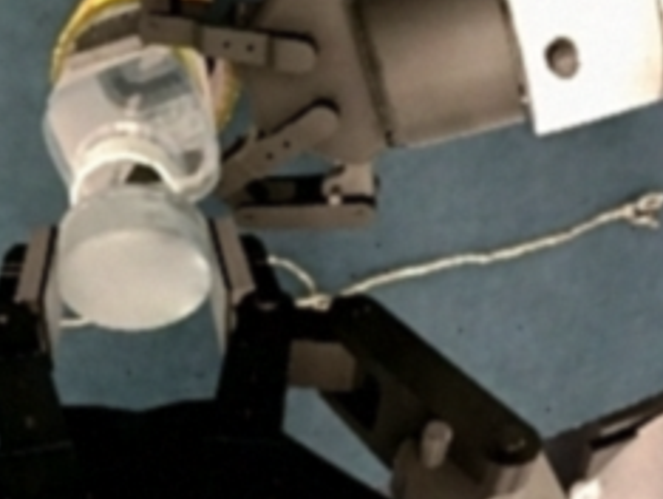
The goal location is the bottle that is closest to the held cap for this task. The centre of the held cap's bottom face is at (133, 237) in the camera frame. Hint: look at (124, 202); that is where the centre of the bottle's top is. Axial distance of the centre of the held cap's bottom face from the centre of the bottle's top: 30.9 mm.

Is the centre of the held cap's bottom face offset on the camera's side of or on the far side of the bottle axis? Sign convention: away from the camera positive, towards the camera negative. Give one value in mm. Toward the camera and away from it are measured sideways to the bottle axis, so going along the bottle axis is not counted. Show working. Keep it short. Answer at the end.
Leading end at (133, 237), bottle at (124, 202)
Gap along the axis ≈ 30.9 mm
Pushed straight on, it lands at (138, 186)
Its miss has a component of 17.7 px towards the camera
Scale that way ≈ 2.75 px/mm
Offset = 17.7 / 2.75 = 6.4 mm
So: -6.4
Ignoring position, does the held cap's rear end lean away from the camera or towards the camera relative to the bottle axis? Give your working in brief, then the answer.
If it were straight, the held cap would be seen about 32° from end-on
It's seen about 46° from end-on
Its rear end leans 46 - 32 = 14° away from the camera, so its leading end points towards the camera
So: away
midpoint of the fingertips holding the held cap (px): (134, 261)
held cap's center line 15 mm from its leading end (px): (135, 277)
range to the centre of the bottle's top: 22.8 cm
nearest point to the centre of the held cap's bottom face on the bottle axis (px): (117, 254)
